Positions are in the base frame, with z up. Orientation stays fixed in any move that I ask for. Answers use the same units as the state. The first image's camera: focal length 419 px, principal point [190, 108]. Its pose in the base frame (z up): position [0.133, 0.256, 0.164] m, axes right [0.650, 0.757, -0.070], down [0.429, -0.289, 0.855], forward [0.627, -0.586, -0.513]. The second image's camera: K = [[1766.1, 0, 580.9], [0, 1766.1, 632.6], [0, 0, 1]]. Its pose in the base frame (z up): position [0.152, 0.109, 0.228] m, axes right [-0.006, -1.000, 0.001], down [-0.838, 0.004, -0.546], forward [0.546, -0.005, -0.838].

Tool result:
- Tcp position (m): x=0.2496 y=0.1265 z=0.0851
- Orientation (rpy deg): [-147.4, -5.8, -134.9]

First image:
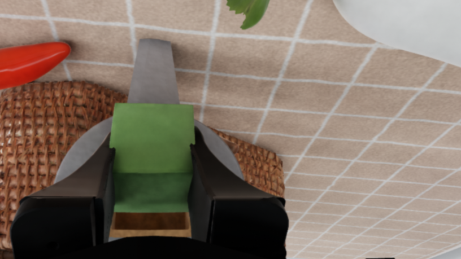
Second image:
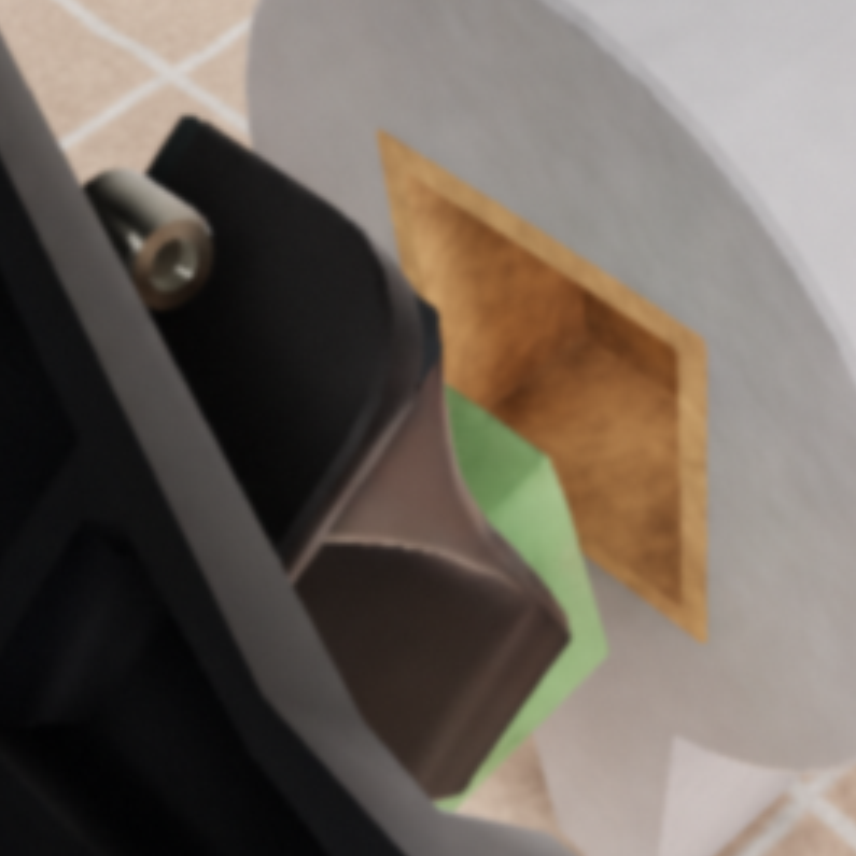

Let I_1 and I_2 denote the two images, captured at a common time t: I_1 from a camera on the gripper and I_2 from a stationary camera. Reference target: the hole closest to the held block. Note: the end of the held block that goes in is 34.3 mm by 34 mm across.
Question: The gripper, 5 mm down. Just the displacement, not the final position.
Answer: x=0.0000 y=0.0000 z=-0.0050
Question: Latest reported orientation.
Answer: [-147.4, -5.8, -134.9]
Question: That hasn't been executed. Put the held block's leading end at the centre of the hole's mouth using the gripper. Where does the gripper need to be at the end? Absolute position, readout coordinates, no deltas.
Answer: x=0.2570 y=0.1185 z=0.0873
